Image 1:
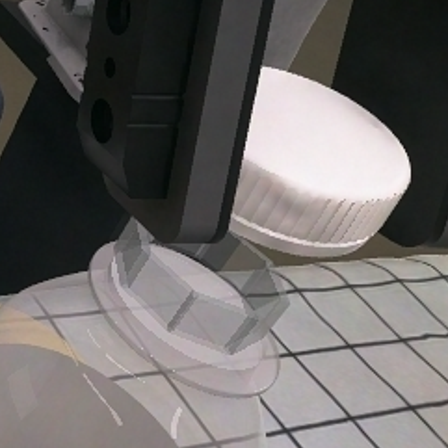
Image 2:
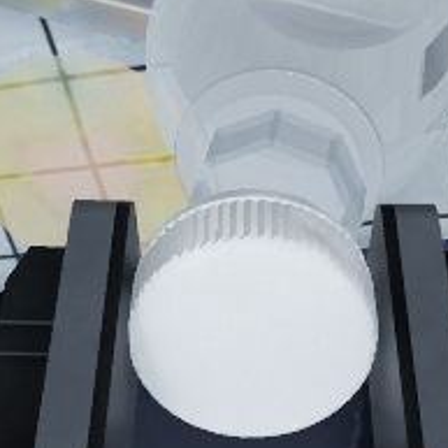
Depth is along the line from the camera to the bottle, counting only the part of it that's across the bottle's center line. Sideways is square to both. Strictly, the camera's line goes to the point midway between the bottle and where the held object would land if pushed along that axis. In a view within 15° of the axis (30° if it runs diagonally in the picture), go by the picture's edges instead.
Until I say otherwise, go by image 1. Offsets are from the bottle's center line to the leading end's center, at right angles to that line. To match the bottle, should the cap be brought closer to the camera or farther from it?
Closer
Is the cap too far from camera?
Yes
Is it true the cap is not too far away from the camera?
No
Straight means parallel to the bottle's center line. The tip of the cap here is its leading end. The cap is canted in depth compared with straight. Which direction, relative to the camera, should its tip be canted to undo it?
Toward the camera
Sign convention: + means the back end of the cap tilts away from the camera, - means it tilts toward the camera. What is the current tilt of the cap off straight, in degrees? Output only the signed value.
-9
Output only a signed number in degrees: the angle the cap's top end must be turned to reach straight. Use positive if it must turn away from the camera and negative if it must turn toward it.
9
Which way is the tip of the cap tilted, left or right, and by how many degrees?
Right, 3 degrees
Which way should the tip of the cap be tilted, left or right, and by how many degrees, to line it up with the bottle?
Left, 3 degrees
